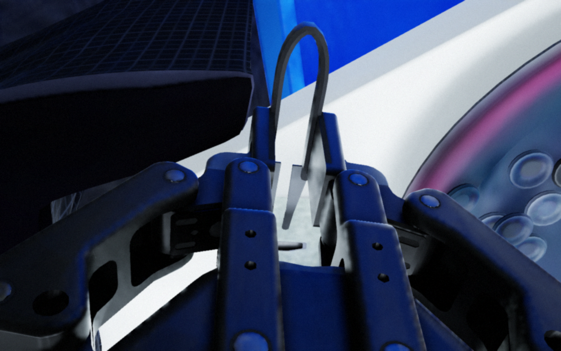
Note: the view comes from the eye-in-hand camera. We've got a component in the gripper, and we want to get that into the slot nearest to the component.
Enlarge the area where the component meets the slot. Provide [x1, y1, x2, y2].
[190, 110, 380, 300]
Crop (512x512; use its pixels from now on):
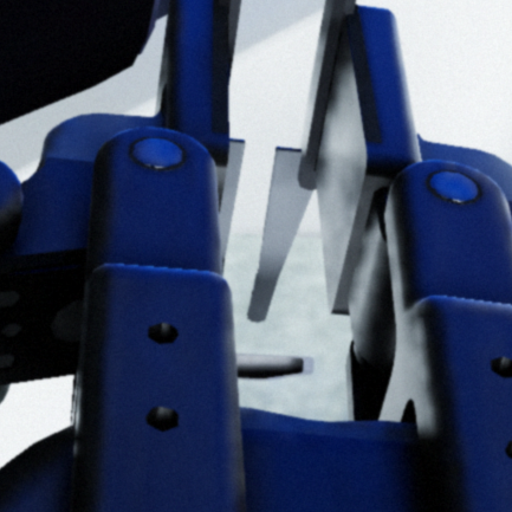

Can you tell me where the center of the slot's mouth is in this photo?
(245, 366)

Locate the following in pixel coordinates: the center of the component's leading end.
(232, 316)

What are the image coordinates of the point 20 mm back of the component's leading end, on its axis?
(252, 195)

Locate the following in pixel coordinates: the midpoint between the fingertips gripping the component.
(271, 61)

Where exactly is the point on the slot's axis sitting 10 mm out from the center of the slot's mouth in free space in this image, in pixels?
(245, 312)

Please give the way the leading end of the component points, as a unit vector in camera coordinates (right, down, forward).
[-0.14, 0.87, 0.48]

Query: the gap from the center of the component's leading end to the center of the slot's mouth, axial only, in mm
10.3

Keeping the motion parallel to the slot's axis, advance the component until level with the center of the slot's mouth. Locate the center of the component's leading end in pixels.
(232, 372)

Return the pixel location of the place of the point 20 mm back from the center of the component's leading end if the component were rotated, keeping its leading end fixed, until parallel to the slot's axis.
(233, 199)

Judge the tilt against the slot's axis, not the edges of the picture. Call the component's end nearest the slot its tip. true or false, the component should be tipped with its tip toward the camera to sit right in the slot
false

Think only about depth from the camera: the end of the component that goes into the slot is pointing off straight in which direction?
Toward the camera

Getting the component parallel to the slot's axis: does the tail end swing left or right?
left

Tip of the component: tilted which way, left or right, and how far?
7° to the left

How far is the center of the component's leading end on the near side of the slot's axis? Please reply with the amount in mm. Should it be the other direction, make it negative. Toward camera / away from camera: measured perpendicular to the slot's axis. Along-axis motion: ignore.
1.4

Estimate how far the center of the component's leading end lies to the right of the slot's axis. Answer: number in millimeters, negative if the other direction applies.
-1.9

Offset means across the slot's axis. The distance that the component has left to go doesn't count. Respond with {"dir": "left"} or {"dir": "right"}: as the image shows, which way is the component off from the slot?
{"dir": "left"}

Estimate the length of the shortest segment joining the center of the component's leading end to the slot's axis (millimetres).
2.3
